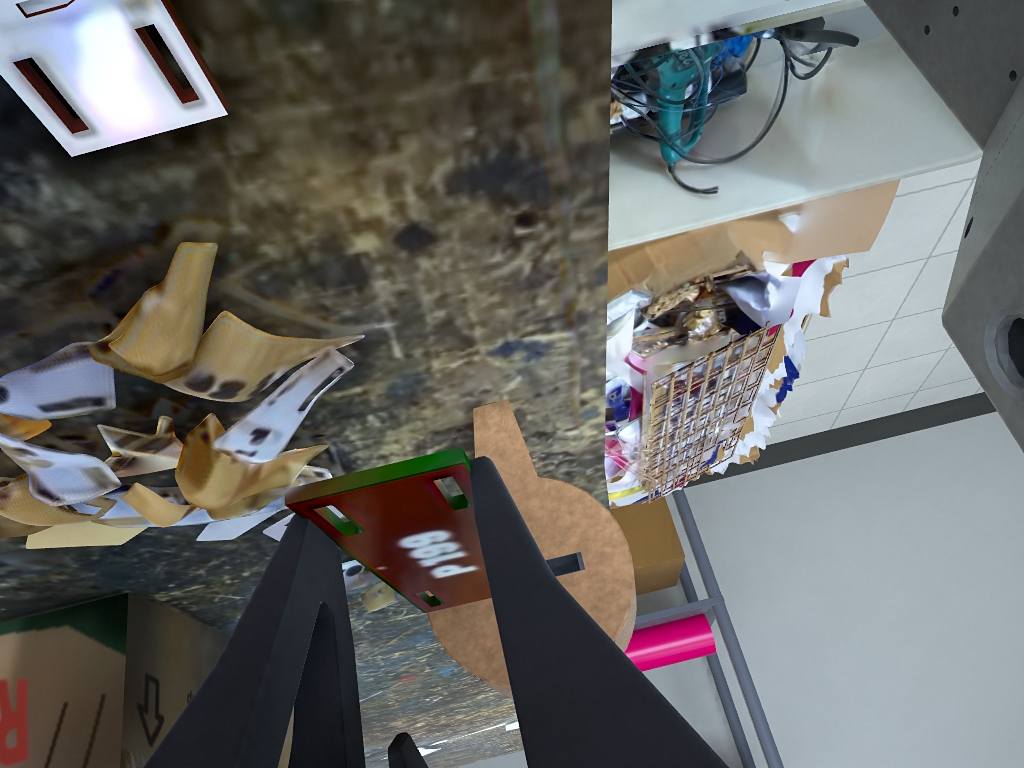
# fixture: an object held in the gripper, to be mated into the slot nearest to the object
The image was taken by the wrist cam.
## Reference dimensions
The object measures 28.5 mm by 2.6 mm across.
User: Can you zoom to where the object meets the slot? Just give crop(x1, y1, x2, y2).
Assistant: crop(340, 390, 690, 740)
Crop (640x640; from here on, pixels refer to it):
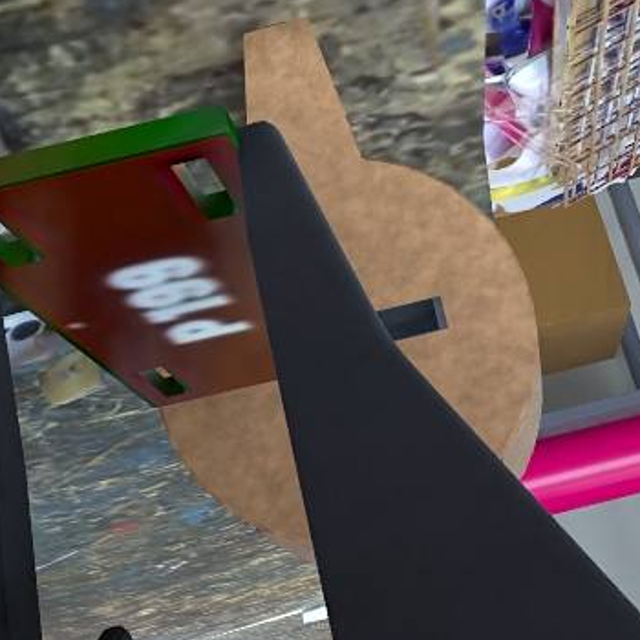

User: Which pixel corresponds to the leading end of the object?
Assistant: [254, 375]

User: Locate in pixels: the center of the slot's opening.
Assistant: [340, 337]

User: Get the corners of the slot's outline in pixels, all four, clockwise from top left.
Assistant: [242, 345], [432, 298], [439, 329], [248, 376]

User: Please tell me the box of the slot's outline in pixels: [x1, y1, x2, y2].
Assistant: [242, 298, 439, 376]

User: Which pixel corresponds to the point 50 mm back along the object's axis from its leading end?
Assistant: [155, 264]

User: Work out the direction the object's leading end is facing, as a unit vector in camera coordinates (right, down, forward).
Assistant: [0.17, 0.47, 0.86]

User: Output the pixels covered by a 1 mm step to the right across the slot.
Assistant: 6.3

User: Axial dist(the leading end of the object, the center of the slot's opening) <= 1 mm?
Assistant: no

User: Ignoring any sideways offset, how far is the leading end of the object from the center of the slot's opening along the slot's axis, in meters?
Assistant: 0.0290 m

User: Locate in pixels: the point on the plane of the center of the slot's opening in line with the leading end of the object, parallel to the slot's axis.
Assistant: [293, 421]

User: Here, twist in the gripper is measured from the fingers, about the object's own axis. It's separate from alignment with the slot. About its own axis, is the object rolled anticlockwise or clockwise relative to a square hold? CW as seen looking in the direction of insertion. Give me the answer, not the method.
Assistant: clockwise

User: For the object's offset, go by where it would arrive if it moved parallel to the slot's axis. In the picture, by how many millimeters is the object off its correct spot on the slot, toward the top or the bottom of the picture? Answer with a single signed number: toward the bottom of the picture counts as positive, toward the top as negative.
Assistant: +12.5 mm

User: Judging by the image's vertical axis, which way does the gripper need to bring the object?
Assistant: Up

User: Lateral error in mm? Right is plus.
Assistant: -7.3 mm

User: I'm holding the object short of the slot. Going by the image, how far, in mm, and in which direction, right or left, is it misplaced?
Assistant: 7.3 mm, left

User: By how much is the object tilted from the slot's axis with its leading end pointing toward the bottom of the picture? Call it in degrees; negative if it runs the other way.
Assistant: -1

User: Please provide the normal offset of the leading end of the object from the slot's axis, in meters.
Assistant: 0.0145 m
